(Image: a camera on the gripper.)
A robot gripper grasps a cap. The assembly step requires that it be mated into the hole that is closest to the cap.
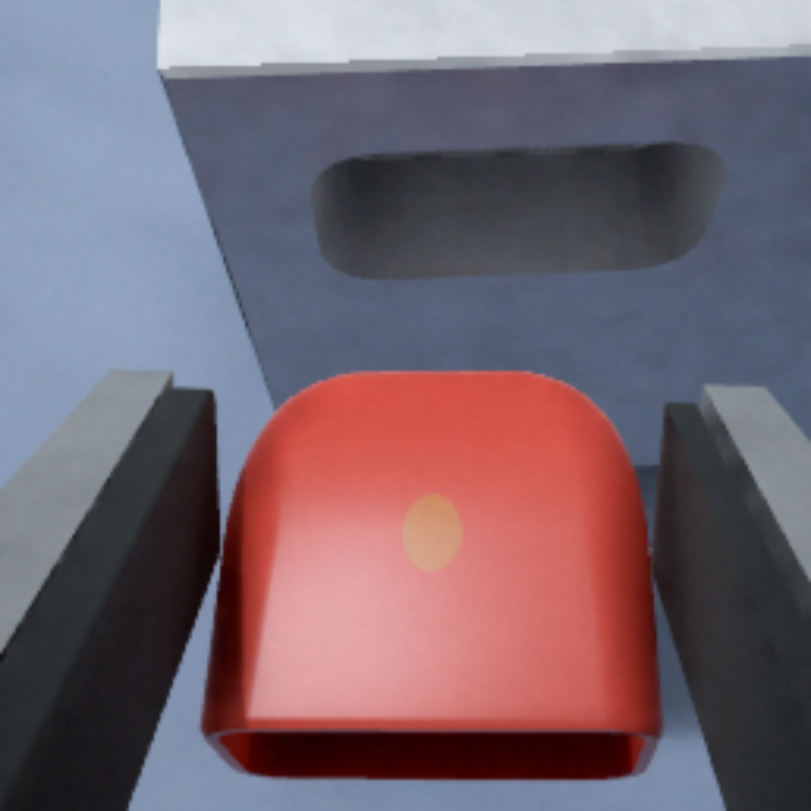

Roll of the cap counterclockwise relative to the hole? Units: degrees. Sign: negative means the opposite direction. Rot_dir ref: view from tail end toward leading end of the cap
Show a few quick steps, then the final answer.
Across its leading end, its midline runs from (307, 398) to (577, 396)
Matched to the hole, that would run from (306, 395) to (576, 399)
So it's rolled about 3° counterclockwise
=> +3
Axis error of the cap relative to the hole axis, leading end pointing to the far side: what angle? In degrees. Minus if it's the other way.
+7
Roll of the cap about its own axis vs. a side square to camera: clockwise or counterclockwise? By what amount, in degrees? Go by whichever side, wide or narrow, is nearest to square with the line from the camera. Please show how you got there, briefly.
Across its leading end, its midline runs from (307, 398) to (577, 396)
Square to the camera, that would run from (306, 395) to (576, 400)
So it's rolled about 3° counterclockwise
=> 3° counterclockwise
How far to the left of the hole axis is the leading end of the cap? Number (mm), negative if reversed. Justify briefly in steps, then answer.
Leading end at (441, 397), hole at (516, 217)
Gap along the axis ≈ 17.7 mm
Pushed straight in, it lands at (430, 188)
Its miss has a component of 83.4 px left
Scale that way ≈ 12.34 px/mm
Offset = 83.4 / 12.34 = 6.8 mm
=> +6.8
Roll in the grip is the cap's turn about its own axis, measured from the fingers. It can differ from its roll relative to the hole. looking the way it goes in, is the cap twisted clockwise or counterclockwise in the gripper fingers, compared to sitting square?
counterclockwise
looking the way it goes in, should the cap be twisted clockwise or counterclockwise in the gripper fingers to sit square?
clockwise
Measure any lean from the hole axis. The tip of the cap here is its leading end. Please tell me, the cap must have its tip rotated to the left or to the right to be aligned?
To the left.
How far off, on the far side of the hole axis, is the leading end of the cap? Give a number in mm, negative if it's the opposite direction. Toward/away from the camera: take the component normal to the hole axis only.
-5.7
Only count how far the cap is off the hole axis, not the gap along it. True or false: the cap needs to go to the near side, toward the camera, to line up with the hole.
False
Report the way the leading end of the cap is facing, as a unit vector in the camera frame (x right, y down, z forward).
[0.01, -0.87, 0.50]
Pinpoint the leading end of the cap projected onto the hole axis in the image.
(533, 418)
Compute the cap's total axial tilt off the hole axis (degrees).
7
